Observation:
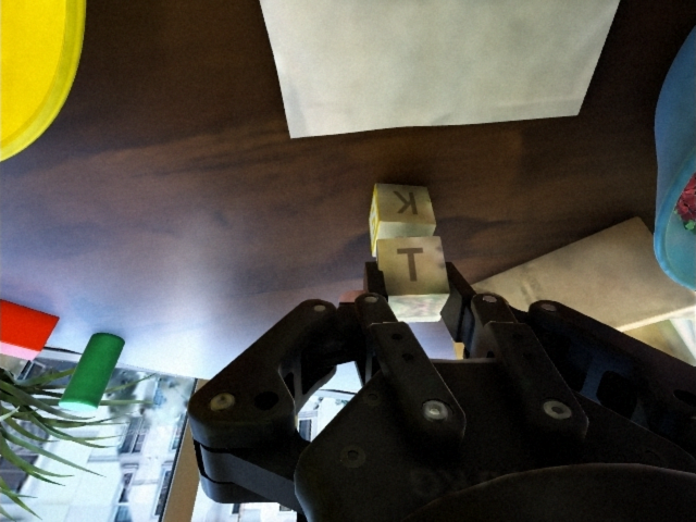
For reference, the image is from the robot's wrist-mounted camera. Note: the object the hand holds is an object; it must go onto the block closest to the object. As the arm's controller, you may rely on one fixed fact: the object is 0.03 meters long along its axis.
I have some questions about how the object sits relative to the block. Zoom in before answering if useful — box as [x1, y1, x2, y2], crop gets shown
[290, 190, 460, 360]
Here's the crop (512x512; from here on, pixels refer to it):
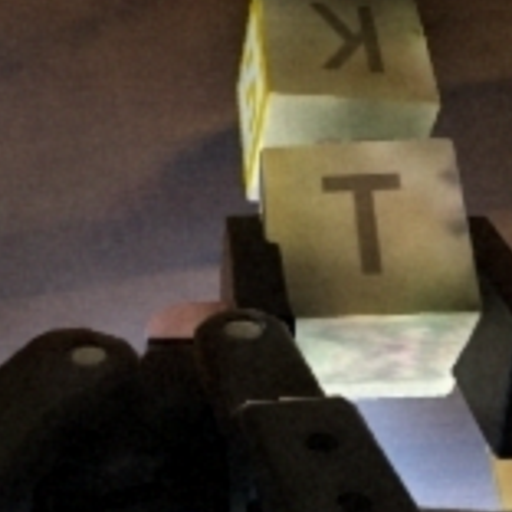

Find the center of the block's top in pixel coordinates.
[339, 156]

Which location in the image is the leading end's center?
[348, 193]

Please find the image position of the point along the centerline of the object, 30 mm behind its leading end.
[367, 358]

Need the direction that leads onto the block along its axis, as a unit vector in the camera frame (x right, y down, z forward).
[-0.01, -0.78, 0.62]

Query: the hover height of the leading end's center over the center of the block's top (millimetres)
10.4 mm

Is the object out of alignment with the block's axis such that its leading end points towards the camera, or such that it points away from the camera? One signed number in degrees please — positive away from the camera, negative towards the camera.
-5

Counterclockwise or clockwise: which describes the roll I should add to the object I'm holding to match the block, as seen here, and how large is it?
Clockwise, 8°.

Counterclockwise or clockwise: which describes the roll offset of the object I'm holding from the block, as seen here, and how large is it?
Counterclockwise, 8°.

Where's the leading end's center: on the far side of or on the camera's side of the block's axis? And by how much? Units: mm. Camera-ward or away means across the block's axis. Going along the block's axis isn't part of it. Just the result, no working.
Camera's side, 2.4 mm
